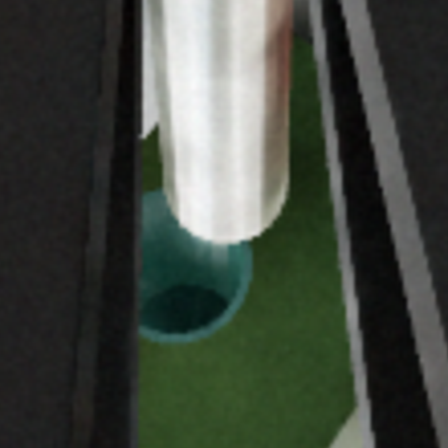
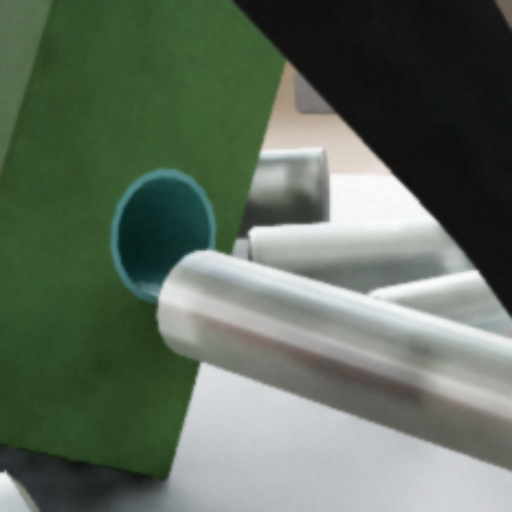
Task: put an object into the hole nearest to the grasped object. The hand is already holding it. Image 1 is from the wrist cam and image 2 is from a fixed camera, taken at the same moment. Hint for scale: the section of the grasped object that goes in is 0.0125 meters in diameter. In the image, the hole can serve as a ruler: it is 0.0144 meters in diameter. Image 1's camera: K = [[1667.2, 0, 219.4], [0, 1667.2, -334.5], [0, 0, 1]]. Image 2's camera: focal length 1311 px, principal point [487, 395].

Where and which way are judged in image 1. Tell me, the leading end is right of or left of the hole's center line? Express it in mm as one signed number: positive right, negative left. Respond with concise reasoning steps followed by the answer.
Leading end at [226, 189], hole at [175, 263]
Gap along the axis ≈ 8.5 mm
Pushed straight in, it lands at [227, 215]
Its miss has a component of 55.8 px right
Scale that way ≈ 9.38 px/mm
Offset = 55.8 / 9.38 = 5.9 mm
Answer: +5.9
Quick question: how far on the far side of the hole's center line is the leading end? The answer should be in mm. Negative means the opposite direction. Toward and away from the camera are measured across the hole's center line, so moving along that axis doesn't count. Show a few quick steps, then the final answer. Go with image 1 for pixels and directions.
Image 1: leading end at [226, 189], hole at [175, 263]
Image 2: leading end at [189, 300], hole at [165, 236]
Let g be the gap along the axis, d the offset away from image 1's camera, and s the offset to the right in image 1
s ≈ 5.9 mm
In image 1 it looks 6.3 mm out along the axis: 0.28 g + 0.96 d - 0.05 s = 6.3
In image 2 it looks 3.6 mm out along the axis: 0.66 g + 0.39 d - 0.64 s = 3.6
Solving: g = 8.6 mm, d = 4.4 mm
Answer: +4.4
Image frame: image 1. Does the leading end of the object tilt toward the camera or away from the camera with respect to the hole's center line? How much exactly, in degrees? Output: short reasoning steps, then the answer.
If it were straight, the object would be seen about 19° from end-on
It's seen about 25° from end-on
Its rear end leans 25 - 19 = 6° away from the camera, so its leading end points toward the camera
Answer: 6 degrees toward
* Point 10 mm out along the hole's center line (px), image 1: [171, 233]
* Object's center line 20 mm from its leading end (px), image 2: [320, 342]
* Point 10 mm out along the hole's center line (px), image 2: [223, 245]
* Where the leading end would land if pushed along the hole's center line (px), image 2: [140, 291]
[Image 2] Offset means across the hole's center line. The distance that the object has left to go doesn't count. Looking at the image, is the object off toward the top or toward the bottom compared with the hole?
It's off toward the bottom of the image.
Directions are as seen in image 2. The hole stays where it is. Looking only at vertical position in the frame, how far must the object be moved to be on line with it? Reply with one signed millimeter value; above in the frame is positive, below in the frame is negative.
+7.0 mm
